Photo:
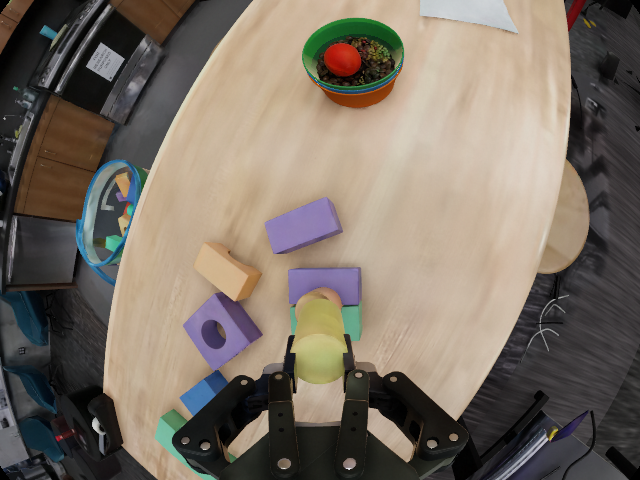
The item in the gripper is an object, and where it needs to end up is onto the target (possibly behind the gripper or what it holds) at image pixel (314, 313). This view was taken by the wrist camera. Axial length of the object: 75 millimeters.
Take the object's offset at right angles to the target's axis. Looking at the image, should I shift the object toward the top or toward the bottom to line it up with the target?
Shift it toward the top of the image.
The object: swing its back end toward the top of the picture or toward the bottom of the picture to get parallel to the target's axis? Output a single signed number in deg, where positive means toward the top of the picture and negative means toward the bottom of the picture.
+8
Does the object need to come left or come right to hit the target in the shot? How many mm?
Left, 7.3 mm
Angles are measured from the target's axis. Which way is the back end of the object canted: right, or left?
It's canted right.
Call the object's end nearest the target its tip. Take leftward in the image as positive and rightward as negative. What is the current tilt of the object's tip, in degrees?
12°
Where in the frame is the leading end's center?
[320, 318]
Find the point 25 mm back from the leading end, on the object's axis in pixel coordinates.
[320, 330]
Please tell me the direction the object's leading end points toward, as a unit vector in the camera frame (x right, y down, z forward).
[0.01, -0.09, 1.00]
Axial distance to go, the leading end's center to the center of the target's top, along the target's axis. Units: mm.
Unclear from this far: roughly 0 to 25 mm. A closer look would help.
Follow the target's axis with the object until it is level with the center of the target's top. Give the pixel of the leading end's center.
[322, 316]
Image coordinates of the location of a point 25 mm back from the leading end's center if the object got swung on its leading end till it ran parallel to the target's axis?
[313, 325]
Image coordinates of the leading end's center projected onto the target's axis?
[312, 315]
